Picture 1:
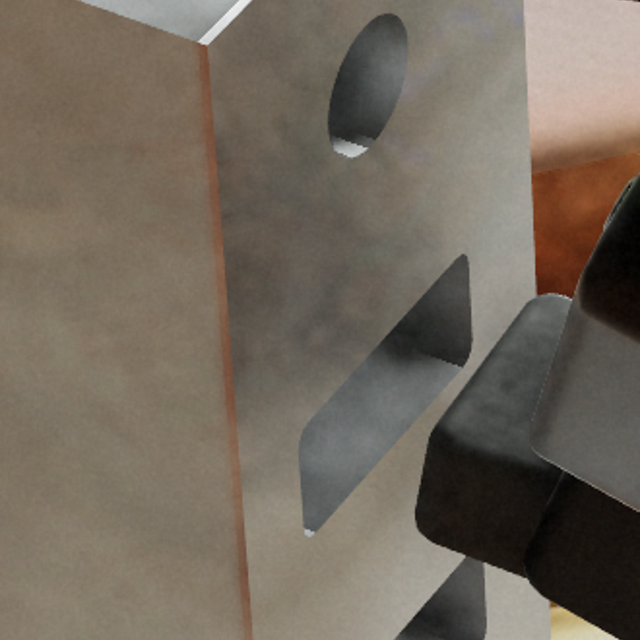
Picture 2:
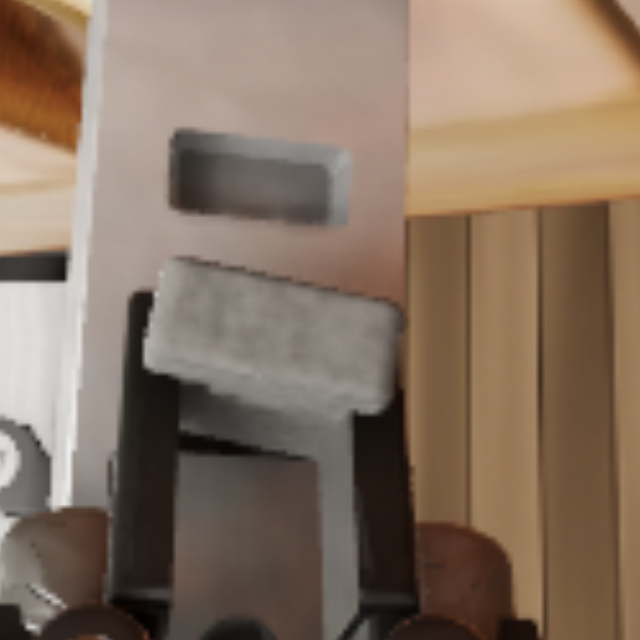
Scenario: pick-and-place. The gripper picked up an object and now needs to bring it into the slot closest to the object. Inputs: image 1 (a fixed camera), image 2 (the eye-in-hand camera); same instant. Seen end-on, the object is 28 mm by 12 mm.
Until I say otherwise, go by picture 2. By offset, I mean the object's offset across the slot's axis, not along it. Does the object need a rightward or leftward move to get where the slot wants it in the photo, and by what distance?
Rightward, 3 mm

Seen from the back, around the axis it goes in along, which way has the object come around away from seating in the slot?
Clockwise

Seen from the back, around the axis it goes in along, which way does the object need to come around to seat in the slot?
Counterclockwise

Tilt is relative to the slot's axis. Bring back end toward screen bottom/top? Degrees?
Toward screen bottom, 8°

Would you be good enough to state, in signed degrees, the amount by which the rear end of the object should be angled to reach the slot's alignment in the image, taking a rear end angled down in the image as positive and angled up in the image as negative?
+8°

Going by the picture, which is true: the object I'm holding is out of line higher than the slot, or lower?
higher

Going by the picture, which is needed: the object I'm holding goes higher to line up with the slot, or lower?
lower

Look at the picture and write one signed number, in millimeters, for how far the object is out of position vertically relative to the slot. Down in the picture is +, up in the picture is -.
-1 mm

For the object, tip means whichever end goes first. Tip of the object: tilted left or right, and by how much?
Right by 7°

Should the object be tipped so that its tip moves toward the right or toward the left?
Its tip should move toward the left.

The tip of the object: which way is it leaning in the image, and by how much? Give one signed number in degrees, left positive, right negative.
-7°
